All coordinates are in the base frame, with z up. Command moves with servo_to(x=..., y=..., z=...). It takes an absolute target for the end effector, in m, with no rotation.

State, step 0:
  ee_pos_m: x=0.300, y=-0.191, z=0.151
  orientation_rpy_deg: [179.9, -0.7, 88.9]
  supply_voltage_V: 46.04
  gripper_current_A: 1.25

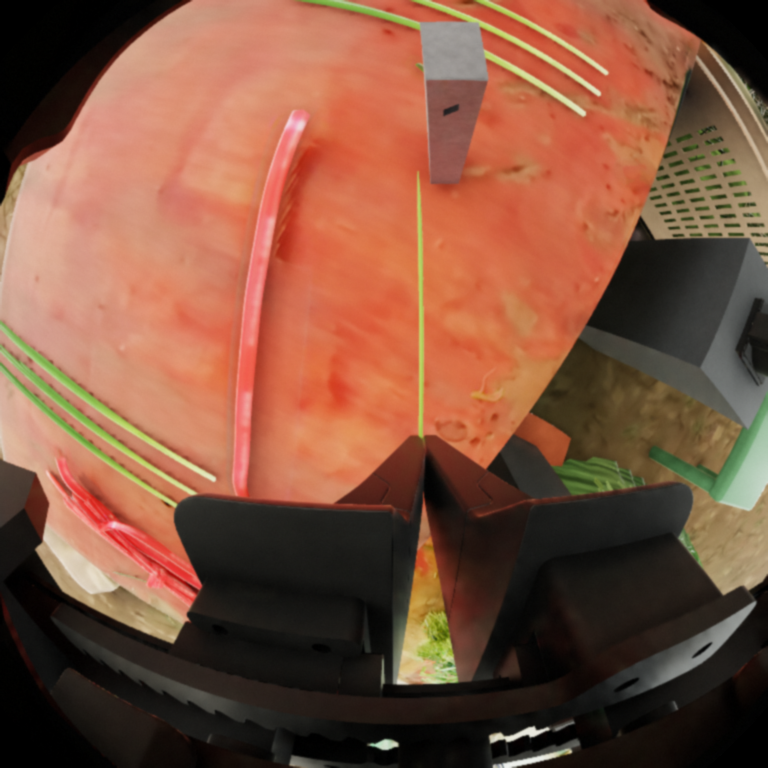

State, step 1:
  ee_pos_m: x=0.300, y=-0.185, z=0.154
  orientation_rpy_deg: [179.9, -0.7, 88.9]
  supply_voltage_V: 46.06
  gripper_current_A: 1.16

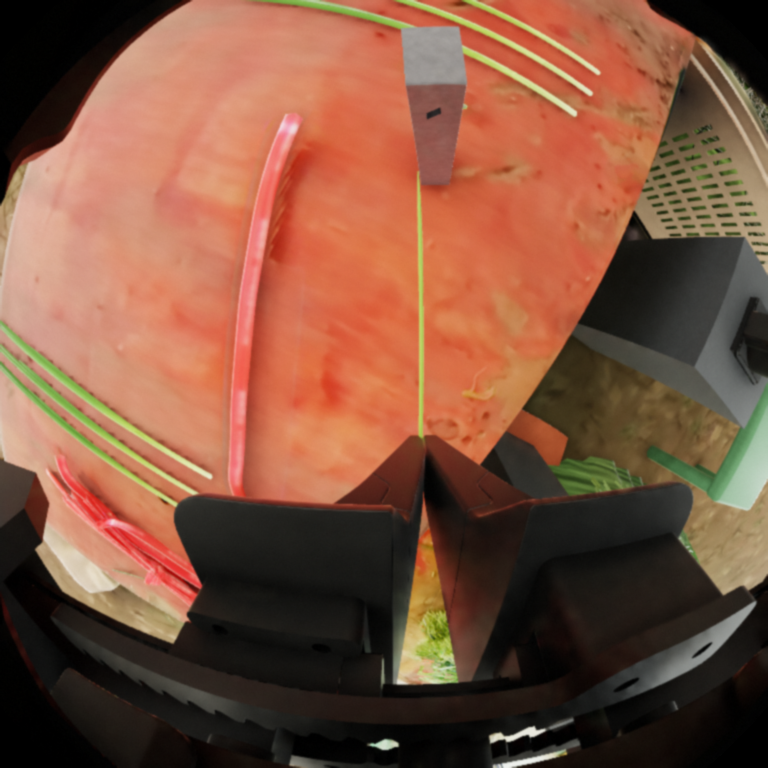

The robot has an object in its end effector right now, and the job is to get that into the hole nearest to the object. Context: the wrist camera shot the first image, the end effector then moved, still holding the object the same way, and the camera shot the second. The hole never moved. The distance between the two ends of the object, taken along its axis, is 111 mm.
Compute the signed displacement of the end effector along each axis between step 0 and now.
x=0.000, y=0.006, z=0.003
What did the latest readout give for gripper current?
1.16 A
